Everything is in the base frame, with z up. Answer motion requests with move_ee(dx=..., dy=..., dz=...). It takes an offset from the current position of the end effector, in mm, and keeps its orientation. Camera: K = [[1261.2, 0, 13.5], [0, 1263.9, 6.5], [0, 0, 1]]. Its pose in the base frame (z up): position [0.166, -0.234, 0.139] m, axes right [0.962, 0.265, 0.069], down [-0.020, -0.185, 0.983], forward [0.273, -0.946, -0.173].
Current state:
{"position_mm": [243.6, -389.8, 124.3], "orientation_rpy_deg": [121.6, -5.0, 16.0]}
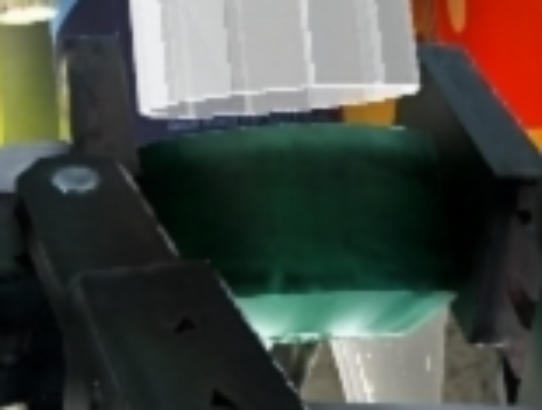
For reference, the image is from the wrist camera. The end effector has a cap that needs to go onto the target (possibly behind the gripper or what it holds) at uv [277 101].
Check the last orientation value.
[121.6, -5.0, 16.0]
